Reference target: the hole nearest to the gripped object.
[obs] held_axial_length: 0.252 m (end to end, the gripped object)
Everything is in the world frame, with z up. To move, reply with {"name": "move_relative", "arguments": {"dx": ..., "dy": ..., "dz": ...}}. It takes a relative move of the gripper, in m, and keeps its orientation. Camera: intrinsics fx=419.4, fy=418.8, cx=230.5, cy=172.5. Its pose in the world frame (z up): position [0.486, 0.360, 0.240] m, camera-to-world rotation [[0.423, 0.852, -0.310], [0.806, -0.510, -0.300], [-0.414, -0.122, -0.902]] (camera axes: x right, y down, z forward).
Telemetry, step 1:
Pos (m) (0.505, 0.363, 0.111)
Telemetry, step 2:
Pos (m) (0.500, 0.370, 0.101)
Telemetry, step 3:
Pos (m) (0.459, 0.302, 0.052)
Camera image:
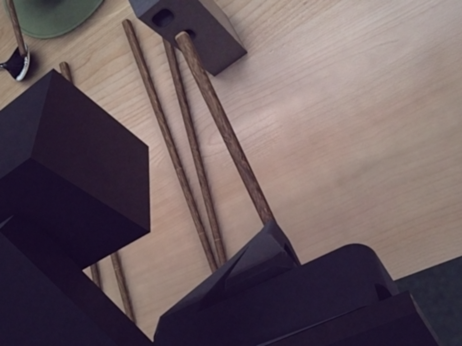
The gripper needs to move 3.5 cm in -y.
{"name": "move_relative", "arguments": {"dx": 0.000, "dy": -0.035, "dz": 0.000}}
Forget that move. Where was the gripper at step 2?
(0.500, 0.370, 0.101)
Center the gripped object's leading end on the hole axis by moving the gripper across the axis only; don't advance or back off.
{"name": "move_relative", "arguments": {"dx": 0.000, "dy": -0.005, "dz": 0.002}}
